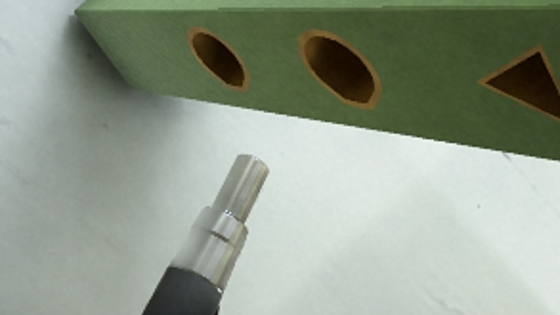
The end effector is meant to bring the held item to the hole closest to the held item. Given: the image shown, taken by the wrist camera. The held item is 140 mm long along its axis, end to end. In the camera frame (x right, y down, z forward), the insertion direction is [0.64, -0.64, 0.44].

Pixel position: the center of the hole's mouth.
(339, 70)
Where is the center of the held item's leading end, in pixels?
(253, 162)
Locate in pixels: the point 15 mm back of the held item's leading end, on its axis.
(214, 241)
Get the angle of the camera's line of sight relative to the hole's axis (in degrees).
60.9
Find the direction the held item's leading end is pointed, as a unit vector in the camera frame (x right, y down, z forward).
[0.43, -0.77, 0.48]
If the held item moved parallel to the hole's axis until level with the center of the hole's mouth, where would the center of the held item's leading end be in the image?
(333, 72)
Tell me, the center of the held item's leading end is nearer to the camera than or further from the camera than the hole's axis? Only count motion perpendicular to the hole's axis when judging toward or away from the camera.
Further
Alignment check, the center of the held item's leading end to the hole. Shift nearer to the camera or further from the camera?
Nearer
